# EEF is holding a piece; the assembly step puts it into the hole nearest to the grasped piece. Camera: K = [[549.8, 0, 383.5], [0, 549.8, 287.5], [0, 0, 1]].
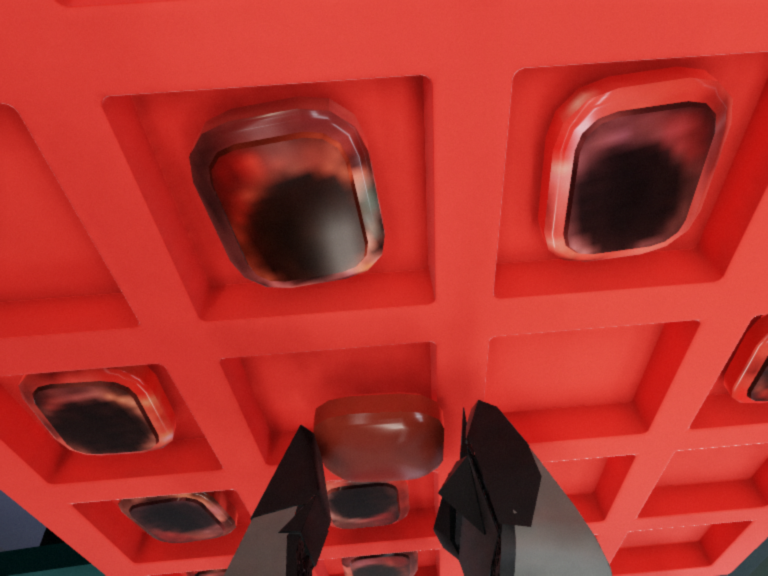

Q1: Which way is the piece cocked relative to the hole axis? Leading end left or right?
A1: Right
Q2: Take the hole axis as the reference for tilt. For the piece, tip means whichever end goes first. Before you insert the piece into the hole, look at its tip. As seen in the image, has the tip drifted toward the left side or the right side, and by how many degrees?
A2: The right side, 3 degrees
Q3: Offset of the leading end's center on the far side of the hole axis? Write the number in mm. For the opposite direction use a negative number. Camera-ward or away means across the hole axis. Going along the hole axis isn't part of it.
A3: 3
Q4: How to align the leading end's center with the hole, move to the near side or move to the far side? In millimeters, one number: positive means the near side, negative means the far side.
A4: 3
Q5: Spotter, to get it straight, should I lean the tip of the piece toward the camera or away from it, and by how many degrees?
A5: Away from the camera, 6°
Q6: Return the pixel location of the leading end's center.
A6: (380, 423)
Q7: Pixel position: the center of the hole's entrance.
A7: (341, 411)
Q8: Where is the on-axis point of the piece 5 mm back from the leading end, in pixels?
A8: (380, 441)
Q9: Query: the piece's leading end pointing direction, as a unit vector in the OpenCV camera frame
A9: [-0.02, -0.77, 0.64]
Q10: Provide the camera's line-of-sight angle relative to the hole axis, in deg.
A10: 57°
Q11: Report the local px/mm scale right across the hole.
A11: 3.7
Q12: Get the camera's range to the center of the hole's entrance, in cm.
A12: 15.2 cm
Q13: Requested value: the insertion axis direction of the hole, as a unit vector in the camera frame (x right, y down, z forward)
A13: [-0.07, -0.69, 0.72]
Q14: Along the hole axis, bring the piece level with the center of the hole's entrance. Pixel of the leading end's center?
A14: (379, 414)
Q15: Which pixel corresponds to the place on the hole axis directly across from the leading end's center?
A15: (341, 420)
